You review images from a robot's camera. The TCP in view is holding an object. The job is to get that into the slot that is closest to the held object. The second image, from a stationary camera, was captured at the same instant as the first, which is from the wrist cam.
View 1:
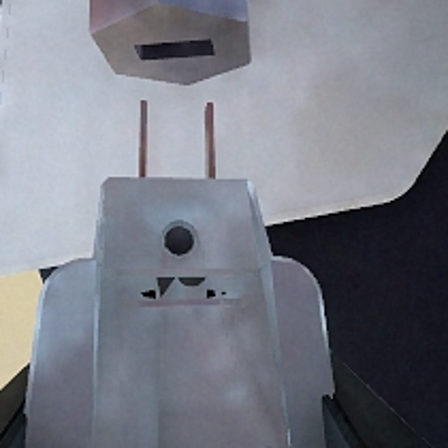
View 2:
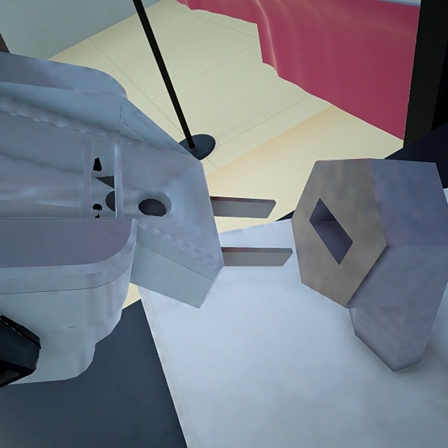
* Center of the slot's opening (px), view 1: [175, 50]
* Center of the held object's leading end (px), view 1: [176, 106]
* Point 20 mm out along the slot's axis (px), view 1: [175, 145]
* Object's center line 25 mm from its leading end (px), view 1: [177, 233]
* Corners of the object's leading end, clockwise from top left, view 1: [140, 99], [213, 101], [210, 112], [140, 110]
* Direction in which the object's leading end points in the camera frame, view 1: [-0.02, -0.95, 0.30]
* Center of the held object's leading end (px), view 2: [279, 232]
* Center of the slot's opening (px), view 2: [328, 230]
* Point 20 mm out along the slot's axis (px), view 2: [242, 229]
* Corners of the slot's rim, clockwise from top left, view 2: [319, 197], [353, 242], [339, 265], [308, 220]
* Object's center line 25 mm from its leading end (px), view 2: [160, 228]
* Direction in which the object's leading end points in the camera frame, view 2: [0.96, 0.00, 0.29]
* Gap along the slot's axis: 11.8 mm
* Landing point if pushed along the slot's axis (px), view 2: [328, 232]
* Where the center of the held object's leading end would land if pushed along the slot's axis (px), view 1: [175, 51]

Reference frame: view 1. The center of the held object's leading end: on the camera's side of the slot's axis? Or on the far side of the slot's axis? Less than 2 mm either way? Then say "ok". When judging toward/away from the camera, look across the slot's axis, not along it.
ok

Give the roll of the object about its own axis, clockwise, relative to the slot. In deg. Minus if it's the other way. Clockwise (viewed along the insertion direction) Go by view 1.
13

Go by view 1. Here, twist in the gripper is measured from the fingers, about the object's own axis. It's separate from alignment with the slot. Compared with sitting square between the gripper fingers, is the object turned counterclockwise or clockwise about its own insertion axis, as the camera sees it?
Clockwise

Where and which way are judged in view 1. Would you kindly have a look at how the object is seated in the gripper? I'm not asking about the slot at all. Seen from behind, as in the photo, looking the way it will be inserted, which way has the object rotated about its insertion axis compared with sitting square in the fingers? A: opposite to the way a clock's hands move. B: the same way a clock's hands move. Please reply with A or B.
B

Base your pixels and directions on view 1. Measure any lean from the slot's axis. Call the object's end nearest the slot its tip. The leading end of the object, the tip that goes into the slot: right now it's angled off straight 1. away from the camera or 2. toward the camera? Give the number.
1

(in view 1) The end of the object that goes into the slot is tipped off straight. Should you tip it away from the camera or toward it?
toward

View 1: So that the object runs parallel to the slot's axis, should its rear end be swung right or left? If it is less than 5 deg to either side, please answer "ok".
ok

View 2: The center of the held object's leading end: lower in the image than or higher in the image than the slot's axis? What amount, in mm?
0.5 mm lower
